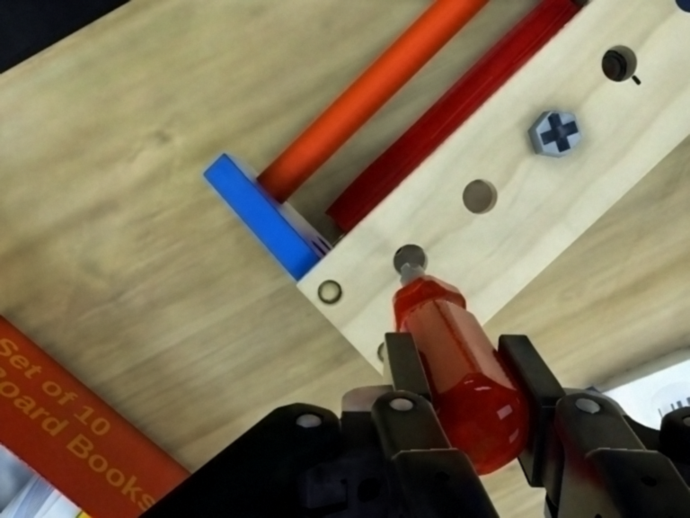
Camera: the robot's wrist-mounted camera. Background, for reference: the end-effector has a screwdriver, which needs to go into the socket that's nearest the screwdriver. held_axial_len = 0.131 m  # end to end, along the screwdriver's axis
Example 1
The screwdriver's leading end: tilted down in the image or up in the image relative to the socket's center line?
Up
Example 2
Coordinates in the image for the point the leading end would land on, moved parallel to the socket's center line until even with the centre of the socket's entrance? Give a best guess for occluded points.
[405, 264]
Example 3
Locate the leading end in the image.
[408, 267]
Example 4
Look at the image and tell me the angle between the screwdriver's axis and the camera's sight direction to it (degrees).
17
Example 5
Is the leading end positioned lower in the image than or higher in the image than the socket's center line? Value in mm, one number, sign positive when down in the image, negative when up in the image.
1.3
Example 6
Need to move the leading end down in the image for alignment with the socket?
No
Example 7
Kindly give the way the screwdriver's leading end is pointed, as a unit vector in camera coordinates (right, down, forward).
[-0.02, -0.26, 0.96]
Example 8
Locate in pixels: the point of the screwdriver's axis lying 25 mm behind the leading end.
[416, 285]
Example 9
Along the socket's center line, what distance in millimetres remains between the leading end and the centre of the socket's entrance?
Can't tell exactly from nearly end-on: probably 0 to 18 mm. A look from the side would help.
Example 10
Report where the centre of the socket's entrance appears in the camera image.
[410, 261]
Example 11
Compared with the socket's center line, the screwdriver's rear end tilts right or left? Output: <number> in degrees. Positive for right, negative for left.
1
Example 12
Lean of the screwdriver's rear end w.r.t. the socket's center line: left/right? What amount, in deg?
1° right
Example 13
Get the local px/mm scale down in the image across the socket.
2.3
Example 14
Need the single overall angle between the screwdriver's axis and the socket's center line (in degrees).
9
